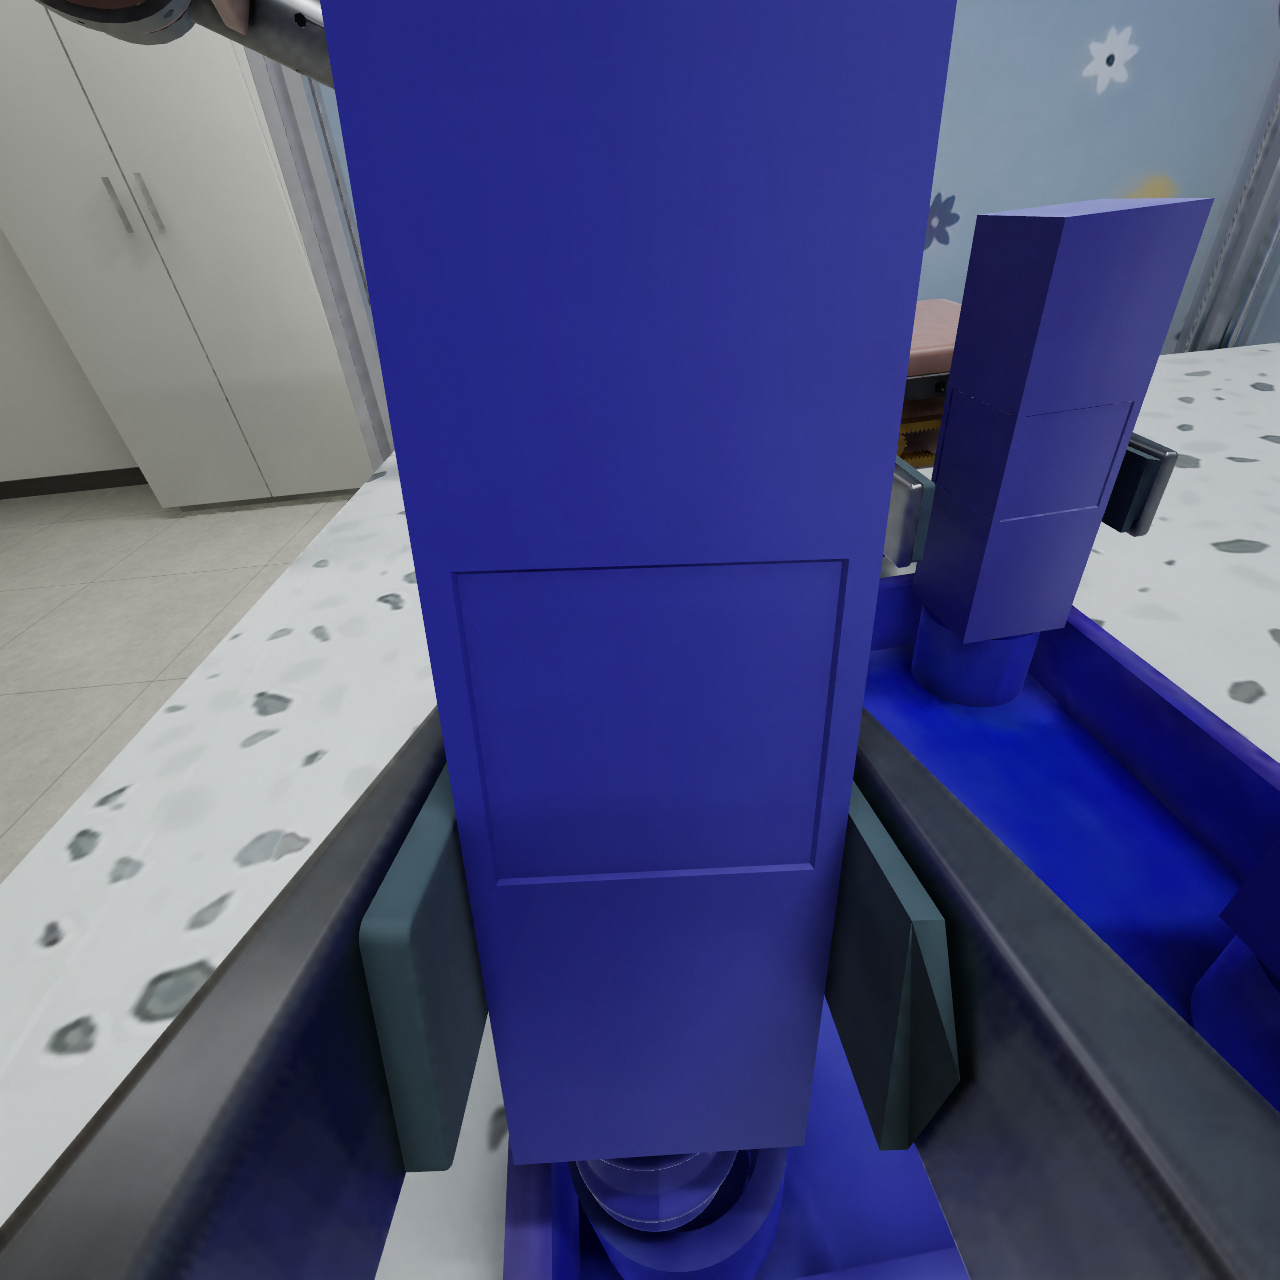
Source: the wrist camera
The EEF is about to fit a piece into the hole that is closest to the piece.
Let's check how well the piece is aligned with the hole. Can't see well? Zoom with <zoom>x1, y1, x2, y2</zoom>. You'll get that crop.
<zoom>110, 490, 900, 1280</zoom>
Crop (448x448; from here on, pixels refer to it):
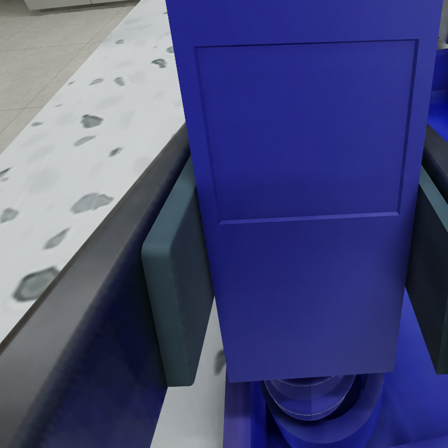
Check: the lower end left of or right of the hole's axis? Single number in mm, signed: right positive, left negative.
-3.7
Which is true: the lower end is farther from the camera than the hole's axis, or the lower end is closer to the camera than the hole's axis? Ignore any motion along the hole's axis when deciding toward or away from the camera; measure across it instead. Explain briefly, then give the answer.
Lower end at (308, 370), hole at (320, 356)
Gap along the axis ≈ 4.2 mm
Pushed straight in, it lands at (309, 376)
Its miss has a component of 15.2 px closer to the camera
Scale that way ≈ 4.69 px/mm
Offset = 15.2 / 4.69 = 3.2 mm
Answer: Closer
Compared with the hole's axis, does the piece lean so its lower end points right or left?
Left
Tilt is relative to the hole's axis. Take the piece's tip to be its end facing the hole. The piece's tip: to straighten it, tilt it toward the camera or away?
Away, by 11°.
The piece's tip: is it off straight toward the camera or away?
Toward, by 11°.
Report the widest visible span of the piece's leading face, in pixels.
95
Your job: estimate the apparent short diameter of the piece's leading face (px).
84
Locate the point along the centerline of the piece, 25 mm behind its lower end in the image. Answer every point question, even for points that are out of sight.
(306, 300)
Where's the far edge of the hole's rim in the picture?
(308, 306)
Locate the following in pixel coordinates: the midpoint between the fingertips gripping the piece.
(302, 144)
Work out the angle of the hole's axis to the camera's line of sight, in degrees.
18
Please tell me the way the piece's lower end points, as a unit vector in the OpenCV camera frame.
[0.02, 0.92, 0.39]
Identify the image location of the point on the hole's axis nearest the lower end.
(319, 350)
